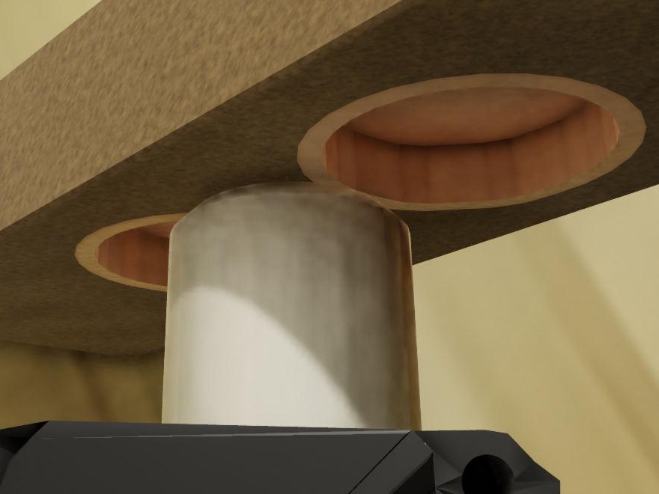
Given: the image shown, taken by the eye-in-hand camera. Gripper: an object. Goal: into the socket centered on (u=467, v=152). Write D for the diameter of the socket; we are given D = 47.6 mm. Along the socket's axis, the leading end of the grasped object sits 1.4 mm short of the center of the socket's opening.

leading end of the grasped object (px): (290, 219)
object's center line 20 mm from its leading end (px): (290, 324)
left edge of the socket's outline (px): (319, 160)
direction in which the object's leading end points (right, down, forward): [-0.01, -0.91, 0.42]
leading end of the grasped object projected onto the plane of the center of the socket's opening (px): (289, 211)
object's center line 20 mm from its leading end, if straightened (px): (292, 325)
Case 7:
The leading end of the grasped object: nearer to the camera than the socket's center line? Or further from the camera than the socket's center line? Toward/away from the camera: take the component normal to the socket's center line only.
further
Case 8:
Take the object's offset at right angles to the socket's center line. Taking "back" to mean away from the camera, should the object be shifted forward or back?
forward
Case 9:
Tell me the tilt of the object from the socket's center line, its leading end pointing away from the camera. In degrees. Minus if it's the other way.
1.3
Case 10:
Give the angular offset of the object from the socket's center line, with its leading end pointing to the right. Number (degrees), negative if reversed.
0.7
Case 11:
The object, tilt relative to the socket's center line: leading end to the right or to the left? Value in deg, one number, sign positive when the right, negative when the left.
0.7
